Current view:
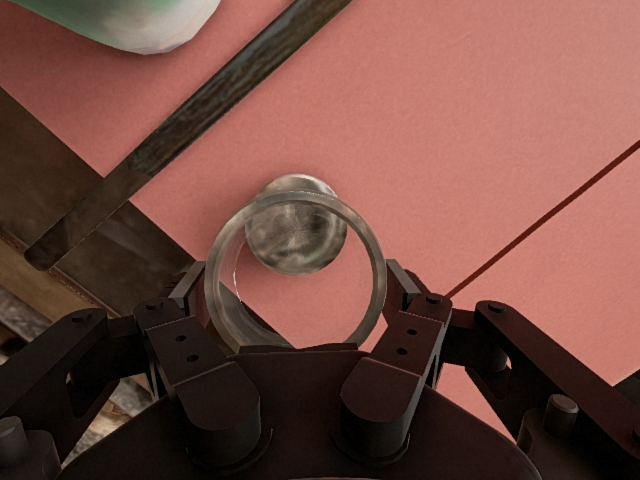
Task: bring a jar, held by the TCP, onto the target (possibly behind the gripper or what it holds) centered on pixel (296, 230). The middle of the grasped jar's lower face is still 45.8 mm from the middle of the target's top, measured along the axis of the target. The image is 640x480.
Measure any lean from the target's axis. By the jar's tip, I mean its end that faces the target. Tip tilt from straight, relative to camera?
21° away from the camera.
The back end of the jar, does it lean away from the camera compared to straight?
No
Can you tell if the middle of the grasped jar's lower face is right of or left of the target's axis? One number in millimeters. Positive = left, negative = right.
-2.3
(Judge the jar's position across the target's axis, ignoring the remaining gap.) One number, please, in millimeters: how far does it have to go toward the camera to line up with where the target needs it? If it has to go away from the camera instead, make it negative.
+11.6 mm
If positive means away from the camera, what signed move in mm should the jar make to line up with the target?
-11.6 mm
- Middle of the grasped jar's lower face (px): (298, 274)
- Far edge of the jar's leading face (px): (295, 340)
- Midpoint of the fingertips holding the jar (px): (297, 278)
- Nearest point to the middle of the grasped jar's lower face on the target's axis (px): (294, 254)
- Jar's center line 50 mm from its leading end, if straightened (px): (297, 324)
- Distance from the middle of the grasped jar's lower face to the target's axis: 11.8 mm
